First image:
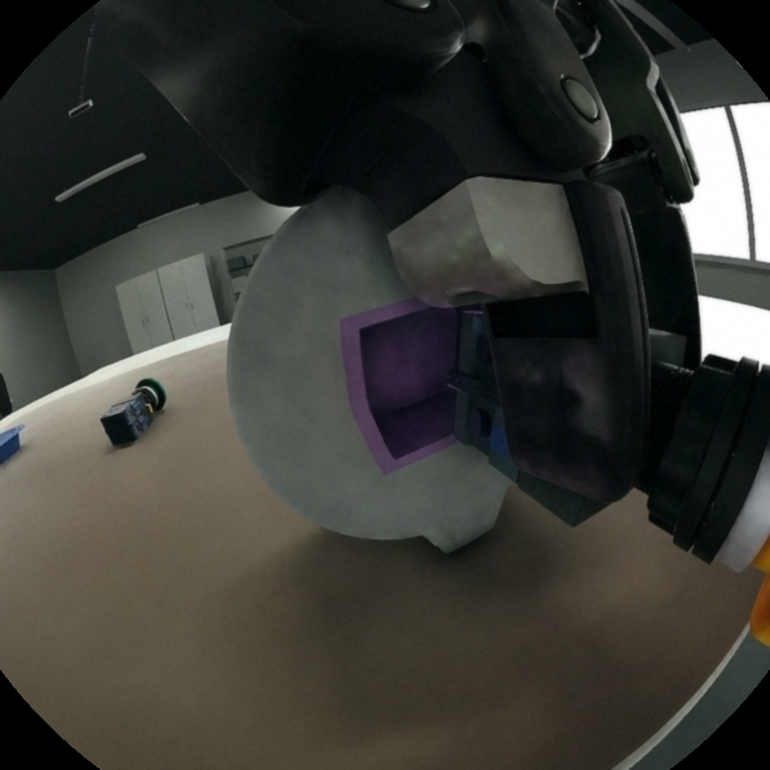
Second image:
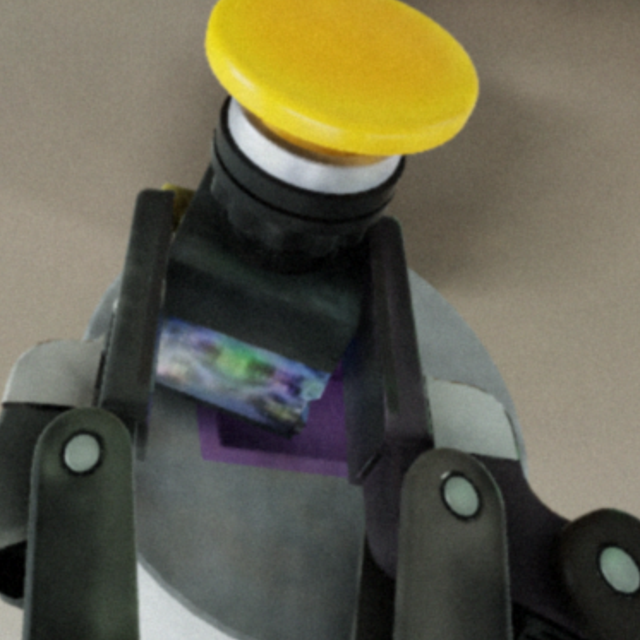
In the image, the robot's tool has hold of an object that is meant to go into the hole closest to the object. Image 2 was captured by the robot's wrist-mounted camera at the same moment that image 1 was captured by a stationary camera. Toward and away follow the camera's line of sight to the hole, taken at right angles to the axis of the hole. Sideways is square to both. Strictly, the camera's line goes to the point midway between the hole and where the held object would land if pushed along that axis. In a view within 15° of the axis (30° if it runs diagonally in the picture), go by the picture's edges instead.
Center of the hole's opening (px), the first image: [448, 373]
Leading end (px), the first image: [504, 369]
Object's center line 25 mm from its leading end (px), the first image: [586, 399]
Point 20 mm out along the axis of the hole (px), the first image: [507, 400]
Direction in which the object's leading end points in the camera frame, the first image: [-0.37, -0.26, 0.89]
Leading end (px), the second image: [235, 351]
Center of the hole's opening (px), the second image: [305, 381]
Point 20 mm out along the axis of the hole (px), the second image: [333, 325]
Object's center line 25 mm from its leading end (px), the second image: [262, 276]
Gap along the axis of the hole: 1.3 mm
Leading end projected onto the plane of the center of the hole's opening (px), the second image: [234, 355]
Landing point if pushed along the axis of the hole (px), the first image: [500, 368]
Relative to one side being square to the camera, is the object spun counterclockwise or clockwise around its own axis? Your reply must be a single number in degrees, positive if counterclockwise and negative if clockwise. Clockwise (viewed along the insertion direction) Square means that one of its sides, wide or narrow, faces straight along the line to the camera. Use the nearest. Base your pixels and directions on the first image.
18
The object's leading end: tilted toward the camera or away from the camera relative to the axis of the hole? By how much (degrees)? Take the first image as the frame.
0°
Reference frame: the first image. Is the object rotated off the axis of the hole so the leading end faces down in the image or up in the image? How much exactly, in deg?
0°
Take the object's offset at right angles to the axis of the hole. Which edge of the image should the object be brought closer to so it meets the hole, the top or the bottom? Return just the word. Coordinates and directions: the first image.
bottom
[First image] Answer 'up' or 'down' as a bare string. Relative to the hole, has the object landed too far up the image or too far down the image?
up
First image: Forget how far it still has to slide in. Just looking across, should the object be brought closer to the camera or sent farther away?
closer
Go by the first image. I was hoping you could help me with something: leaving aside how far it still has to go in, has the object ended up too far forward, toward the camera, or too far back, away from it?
back
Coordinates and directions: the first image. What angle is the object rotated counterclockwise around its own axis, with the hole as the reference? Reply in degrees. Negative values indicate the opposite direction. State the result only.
-15
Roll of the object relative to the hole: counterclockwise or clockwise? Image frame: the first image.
Clockwise
